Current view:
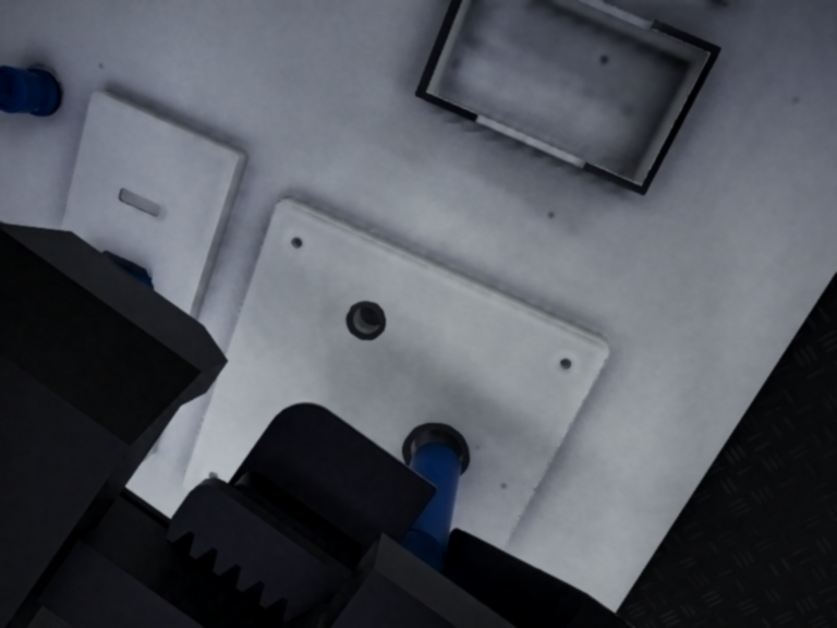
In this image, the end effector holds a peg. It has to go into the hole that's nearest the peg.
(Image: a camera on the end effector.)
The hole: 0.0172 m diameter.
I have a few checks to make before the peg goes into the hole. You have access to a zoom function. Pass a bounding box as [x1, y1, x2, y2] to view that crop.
[330, 400, 530, 600]
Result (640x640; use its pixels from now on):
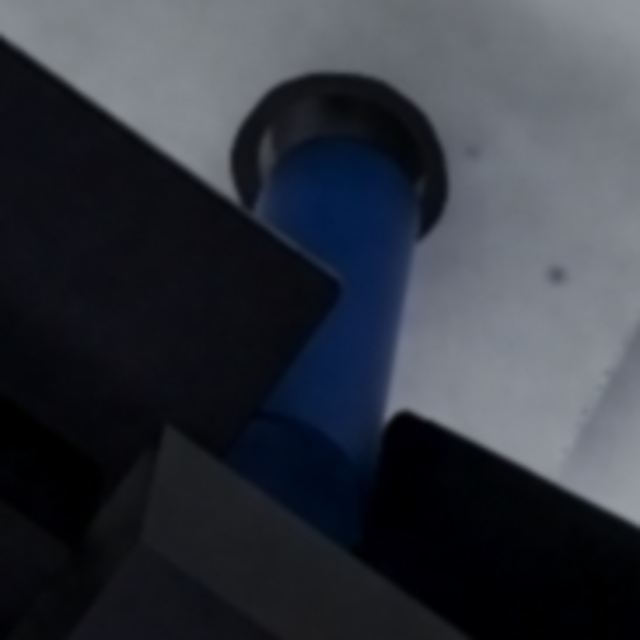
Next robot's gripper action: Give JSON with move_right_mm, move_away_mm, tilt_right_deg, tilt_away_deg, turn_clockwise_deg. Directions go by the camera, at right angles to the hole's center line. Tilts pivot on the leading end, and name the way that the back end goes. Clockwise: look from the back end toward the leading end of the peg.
{"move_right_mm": -1.0, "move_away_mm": -2.9, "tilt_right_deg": 0, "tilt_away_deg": 1, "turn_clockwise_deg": 0}
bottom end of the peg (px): [340, 206]
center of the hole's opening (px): [340, 170]
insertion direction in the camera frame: [0.16, -0.26, 0.95]
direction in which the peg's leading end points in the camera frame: [0.15, -0.25, 0.96]
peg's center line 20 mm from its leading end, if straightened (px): [311, 312]
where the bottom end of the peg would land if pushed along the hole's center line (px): [343, 198]
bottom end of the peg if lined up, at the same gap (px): [338, 178]
